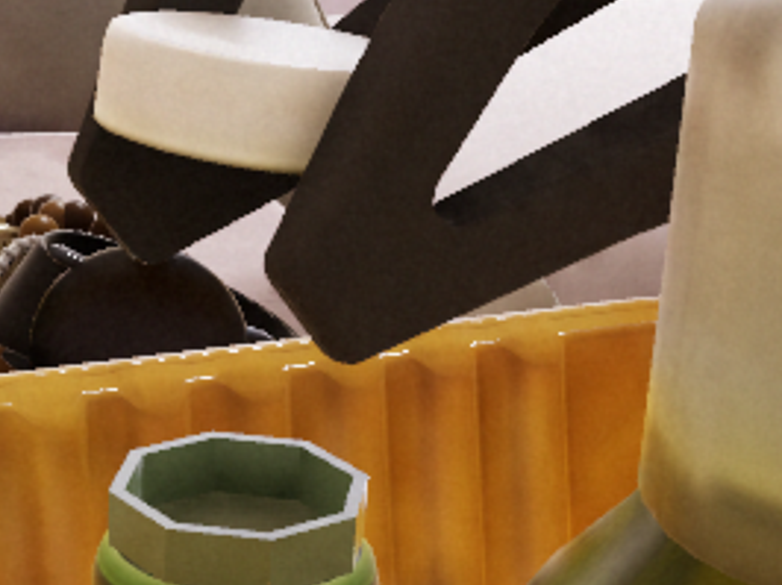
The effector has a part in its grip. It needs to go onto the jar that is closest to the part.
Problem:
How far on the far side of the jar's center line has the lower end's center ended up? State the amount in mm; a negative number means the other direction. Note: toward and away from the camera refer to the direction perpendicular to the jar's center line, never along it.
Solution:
2.9
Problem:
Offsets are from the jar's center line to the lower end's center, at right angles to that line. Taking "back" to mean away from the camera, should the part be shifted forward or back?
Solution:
forward
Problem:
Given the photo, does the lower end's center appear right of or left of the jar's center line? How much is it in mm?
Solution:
0.7 mm right
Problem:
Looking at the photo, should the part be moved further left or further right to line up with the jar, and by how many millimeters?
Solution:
Further left, 0.7 mm
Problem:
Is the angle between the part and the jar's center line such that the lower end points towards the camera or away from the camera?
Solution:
Towards
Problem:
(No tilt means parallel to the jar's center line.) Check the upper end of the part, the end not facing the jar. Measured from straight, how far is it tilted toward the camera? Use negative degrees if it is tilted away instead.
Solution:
-4°
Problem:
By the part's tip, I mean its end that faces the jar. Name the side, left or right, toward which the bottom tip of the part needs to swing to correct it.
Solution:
right
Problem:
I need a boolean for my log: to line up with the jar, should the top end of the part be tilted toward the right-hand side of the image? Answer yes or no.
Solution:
no
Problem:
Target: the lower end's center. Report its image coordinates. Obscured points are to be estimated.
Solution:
[260, 140]
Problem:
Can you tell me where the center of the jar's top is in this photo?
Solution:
[241, 481]
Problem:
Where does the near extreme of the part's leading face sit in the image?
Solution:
[260, 176]
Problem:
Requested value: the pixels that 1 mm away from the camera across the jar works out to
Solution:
4.1
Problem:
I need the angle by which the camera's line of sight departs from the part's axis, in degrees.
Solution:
79
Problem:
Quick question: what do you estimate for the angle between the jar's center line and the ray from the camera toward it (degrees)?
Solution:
66
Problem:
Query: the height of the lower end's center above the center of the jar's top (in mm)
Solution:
34.2
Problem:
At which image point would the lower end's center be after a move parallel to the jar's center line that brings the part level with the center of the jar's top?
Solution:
[248, 469]
